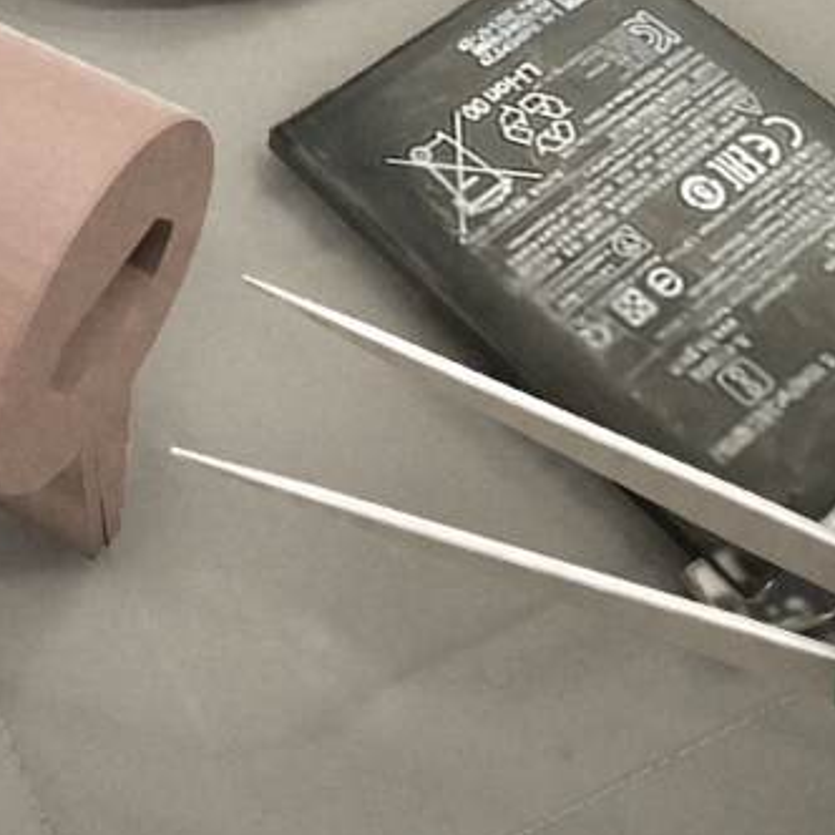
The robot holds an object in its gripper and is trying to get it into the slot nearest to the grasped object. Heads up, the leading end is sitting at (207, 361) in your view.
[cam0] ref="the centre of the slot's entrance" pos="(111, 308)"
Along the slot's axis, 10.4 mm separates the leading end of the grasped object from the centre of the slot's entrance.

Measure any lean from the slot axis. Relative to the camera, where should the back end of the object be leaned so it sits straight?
Toward the camera

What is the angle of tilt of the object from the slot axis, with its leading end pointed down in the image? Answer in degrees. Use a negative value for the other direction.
5

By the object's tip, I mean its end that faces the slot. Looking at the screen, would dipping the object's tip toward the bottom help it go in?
No

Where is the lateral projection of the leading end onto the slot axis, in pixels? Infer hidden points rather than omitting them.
(208, 358)

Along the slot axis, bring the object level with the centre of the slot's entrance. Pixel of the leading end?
(111, 311)

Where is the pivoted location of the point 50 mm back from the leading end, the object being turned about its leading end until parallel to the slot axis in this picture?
(739, 637)

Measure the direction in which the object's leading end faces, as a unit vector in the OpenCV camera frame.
[-0.92, -0.37, 0.15]

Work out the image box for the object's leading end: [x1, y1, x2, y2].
[169, 275, 244, 452]

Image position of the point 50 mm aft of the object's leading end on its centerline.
(740, 580)
